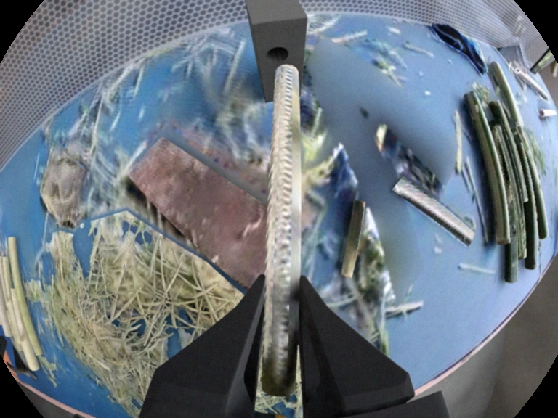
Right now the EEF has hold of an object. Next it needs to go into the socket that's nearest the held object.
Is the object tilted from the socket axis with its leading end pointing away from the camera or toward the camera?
away
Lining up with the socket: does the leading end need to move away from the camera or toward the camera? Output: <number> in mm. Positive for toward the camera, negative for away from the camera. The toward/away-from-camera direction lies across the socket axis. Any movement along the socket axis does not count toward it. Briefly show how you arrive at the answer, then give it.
Leading end at [287, 73], socket at [277, 55]
Gap along the axis ≈ 23.5 mm
Pushed straight in, it lands at [280, 54]
Its miss has a component of 0.1 px toward the camera
Scale that way ≈ 0.8 px/mm
Offset = 0.1 / 0.8 = 0.1 mm
Answer: -0.1
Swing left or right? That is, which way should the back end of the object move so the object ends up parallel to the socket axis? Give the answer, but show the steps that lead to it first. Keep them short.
Leading end at [287, 73]
50 mm back along its center line: [286, 119]
If it were straight, that would be at [303, 125]
The difference has a component of 14.4 px left
At about 1.5 px/mm, that's 14.4 / 1.5 = 9.6 mm
Its back end leans asin(9.6 / 50) = 11° that way, so its leading end points right
Answer: right
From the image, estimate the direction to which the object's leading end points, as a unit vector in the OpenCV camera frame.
[0.03, -0.96, 0.28]
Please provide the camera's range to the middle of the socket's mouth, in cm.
19.6 cm
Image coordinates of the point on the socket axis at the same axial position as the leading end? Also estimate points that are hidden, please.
[283, 74]
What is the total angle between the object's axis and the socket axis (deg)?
17
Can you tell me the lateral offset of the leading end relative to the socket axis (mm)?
3.0
